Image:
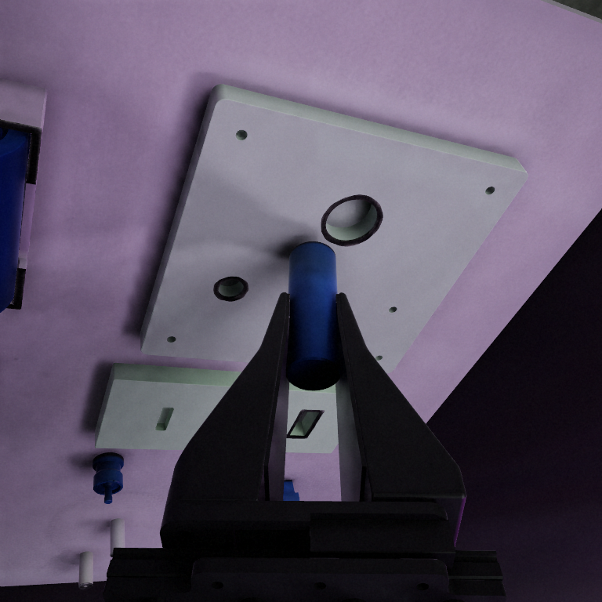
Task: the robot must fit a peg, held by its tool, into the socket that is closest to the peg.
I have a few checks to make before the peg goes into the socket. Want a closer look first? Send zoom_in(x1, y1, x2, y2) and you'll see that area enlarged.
zoom_in(170, 150, 430, 410)
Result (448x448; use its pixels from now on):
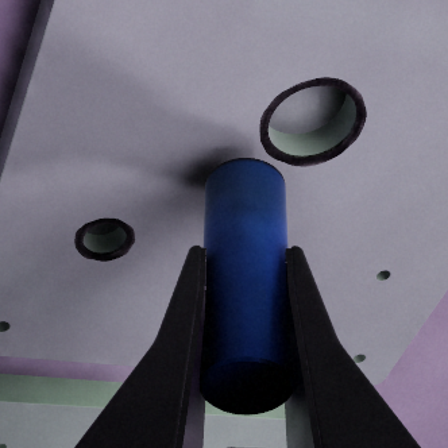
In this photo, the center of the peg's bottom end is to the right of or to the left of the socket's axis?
left
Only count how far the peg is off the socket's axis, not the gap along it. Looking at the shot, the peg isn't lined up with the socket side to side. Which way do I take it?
Right
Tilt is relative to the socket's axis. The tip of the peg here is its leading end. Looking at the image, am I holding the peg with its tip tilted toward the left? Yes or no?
No
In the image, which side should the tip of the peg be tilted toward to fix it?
Left
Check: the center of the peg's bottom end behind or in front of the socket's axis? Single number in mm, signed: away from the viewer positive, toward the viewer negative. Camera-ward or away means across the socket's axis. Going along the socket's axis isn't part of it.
+4
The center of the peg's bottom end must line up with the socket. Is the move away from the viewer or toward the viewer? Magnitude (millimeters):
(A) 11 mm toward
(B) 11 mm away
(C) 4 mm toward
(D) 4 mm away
C
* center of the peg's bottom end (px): x=245, y=186
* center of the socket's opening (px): x=312, y=123
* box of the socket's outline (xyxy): [268, 86, 356, 158]
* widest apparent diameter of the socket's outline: 92 px
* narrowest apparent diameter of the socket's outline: 68 px
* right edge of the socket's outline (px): x=356, y=106
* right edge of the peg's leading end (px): x=284, y=177
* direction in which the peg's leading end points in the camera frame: [0.01, -0.73, 0.69]
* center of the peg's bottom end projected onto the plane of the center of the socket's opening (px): x=239, y=167
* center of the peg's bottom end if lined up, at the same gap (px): x=320, y=141
